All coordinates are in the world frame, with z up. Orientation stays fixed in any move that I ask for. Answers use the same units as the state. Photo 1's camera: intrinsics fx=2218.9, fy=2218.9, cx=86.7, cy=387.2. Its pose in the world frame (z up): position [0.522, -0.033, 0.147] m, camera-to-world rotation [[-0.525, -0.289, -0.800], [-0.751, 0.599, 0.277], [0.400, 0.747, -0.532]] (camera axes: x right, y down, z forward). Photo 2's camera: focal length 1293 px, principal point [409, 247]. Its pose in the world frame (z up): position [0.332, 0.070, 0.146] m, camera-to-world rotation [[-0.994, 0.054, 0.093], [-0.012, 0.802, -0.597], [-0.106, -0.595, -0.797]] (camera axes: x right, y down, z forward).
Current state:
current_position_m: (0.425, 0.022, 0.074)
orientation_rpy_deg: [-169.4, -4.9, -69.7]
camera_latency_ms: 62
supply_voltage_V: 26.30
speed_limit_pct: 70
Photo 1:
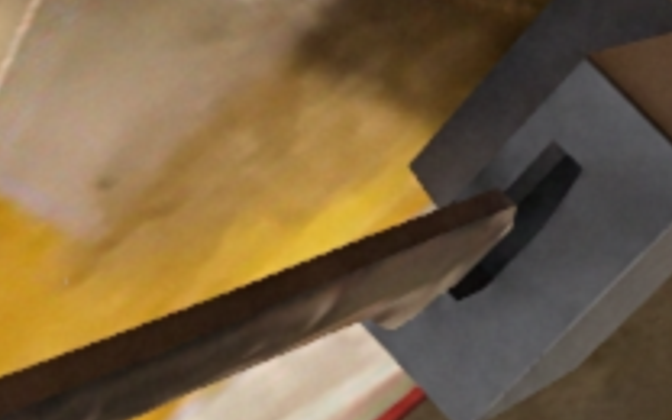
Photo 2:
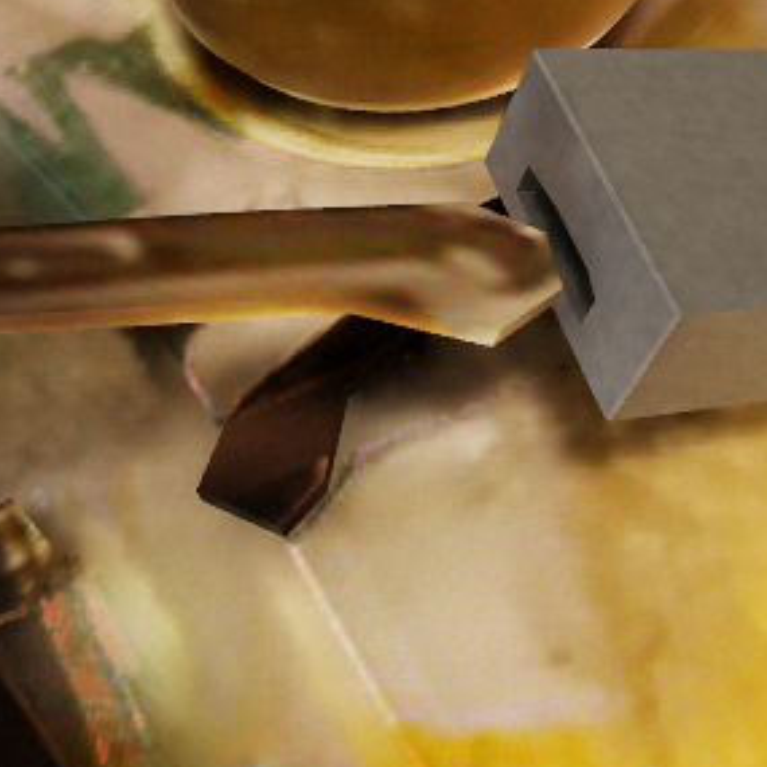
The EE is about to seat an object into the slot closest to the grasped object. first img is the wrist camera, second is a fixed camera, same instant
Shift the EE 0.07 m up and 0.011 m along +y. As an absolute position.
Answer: (0.425, 0.033, 0.144)
